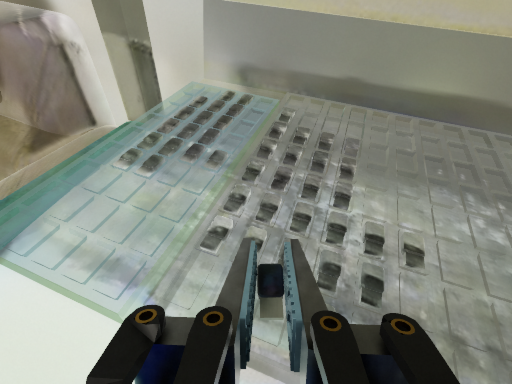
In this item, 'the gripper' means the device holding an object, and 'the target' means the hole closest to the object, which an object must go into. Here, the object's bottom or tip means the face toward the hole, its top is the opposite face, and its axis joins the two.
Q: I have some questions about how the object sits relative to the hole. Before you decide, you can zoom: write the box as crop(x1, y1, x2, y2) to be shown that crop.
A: crop(210, 250, 330, 370)
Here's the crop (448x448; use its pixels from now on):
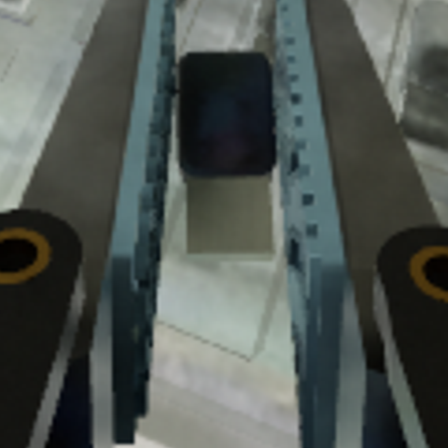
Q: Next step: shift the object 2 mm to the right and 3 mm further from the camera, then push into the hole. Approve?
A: Not yet. That move goes the wrong way. Swing the object's top 3° to the right and 7° further from the camera, pivoting on its bottom. Turn it 20° clockwise, as seen from its top. Shift the object 2 mm to the right and 3 mm nearer to the camera. Then push it straight in.
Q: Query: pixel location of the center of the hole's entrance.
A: (230, 224)
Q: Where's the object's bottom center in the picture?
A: (226, 159)
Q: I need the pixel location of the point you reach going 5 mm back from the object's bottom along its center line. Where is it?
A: (226, 147)
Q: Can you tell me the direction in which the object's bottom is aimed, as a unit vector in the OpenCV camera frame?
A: [0.04, 0.64, 0.77]
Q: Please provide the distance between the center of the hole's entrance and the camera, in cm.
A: 17.1 cm
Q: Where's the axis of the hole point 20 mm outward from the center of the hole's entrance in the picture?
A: (242, 167)
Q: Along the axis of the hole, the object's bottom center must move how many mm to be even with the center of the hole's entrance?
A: 14 mm
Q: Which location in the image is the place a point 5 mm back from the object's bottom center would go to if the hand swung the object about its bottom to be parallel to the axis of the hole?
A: (229, 144)
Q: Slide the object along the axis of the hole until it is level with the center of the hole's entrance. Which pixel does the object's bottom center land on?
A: (219, 199)
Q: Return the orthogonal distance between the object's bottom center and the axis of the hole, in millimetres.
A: 4
